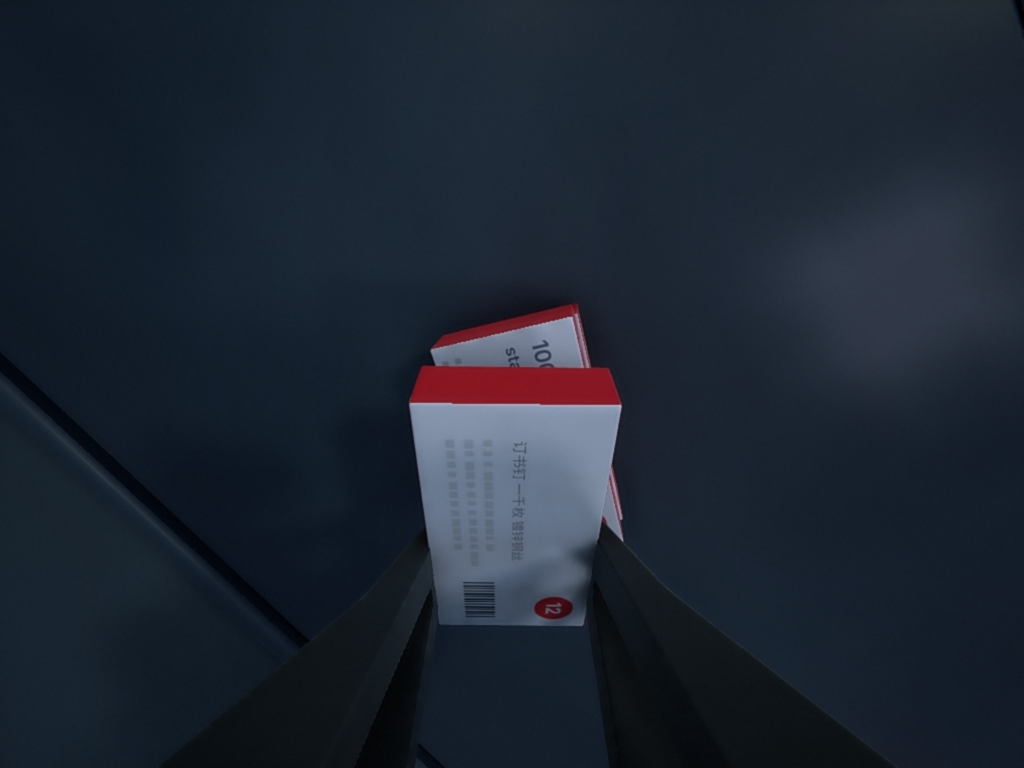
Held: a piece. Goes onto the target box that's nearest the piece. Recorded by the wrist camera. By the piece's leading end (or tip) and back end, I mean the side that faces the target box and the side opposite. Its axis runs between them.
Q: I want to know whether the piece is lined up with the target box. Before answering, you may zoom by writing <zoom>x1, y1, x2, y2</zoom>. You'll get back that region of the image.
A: <zoom>230, 120, 720, 610</zoom>
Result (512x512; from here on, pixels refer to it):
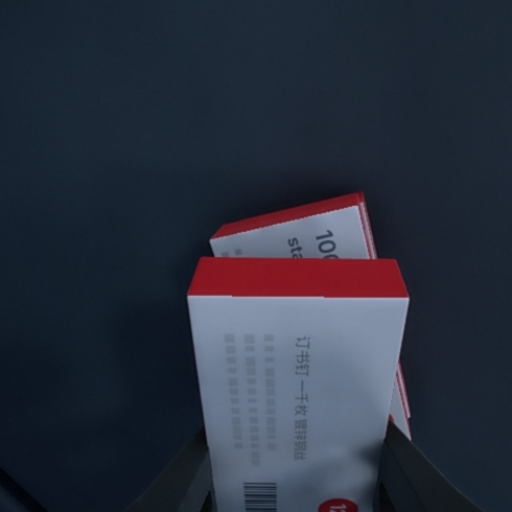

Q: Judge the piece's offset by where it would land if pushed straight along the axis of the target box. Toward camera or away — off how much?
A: 1.2 mm away from the camera.

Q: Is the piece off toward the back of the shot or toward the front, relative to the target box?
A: Toward the back

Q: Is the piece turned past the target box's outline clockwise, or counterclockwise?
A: clockwise

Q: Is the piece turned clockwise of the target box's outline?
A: Yes.

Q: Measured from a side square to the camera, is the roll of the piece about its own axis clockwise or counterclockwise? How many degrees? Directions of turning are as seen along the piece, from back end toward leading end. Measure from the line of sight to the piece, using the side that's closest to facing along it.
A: clockwise, 1 degree

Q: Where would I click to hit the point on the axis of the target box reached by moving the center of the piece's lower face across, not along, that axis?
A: (311, 385)

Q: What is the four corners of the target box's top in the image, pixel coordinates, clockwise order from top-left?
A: (206, 238), (359, 202), (413, 444), (283, 460)

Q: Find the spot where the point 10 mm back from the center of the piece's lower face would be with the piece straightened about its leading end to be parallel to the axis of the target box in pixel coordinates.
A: (290, 417)

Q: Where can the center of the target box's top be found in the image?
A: (316, 348)

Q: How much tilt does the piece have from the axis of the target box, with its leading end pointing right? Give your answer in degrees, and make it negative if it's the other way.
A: -8

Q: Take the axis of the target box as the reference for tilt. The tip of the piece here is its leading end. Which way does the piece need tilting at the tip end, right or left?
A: Right

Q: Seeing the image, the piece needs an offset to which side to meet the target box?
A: The right

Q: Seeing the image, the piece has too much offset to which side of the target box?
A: The left

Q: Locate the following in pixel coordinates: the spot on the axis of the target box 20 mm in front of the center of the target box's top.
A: (309, 396)

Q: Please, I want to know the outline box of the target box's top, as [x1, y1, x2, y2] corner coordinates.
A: [206, 202, 413, 460]

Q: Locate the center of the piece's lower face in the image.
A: (295, 387)

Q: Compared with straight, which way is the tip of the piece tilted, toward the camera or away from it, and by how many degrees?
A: Toward the camera, 9°

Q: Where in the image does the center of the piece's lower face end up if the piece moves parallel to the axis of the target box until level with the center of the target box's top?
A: (303, 350)

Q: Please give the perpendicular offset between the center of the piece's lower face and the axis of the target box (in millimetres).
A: 3.5 mm
